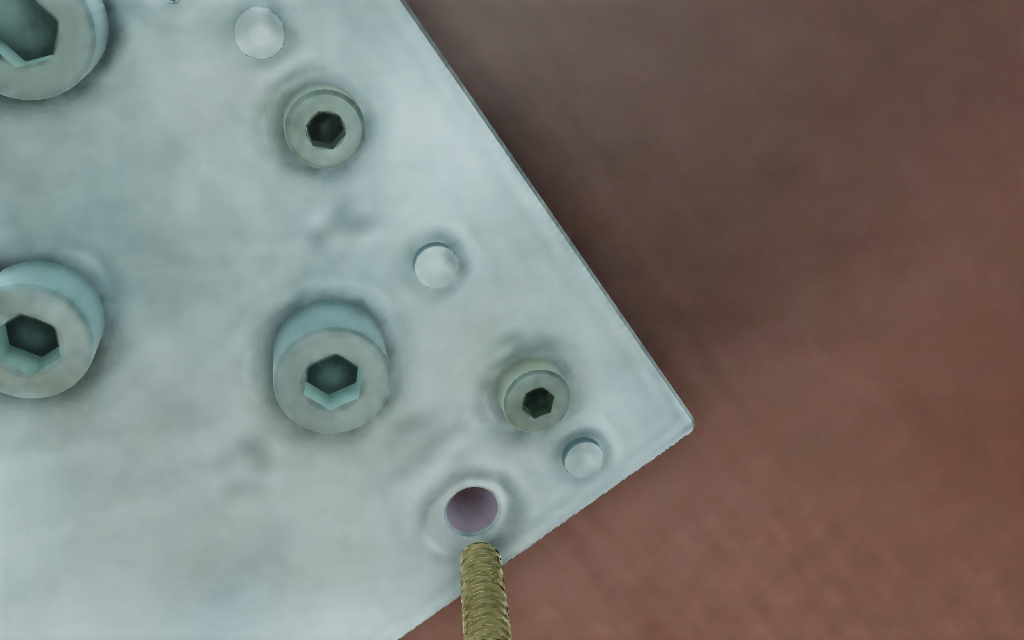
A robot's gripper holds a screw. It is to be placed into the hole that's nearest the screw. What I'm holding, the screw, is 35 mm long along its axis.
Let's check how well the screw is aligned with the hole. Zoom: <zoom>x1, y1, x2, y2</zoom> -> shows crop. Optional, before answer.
<zoom>360, 420, 580, 640</zoom>
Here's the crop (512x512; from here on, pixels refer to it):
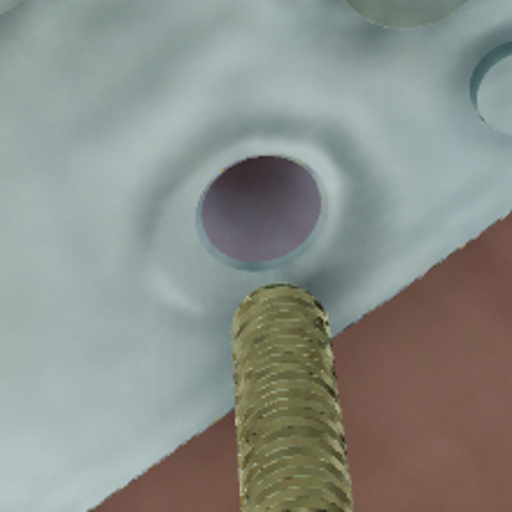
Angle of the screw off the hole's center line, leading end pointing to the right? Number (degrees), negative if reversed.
+6
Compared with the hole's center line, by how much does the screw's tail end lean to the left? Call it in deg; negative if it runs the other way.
+6
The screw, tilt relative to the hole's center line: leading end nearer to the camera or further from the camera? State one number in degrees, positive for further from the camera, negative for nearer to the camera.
+7
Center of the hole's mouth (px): (262, 212)
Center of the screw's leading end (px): (279, 316)
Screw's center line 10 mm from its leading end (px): (289, 422)
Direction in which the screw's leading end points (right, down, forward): [-0.07, -0.28, 0.96]
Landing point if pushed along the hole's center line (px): (249, 219)
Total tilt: 9°
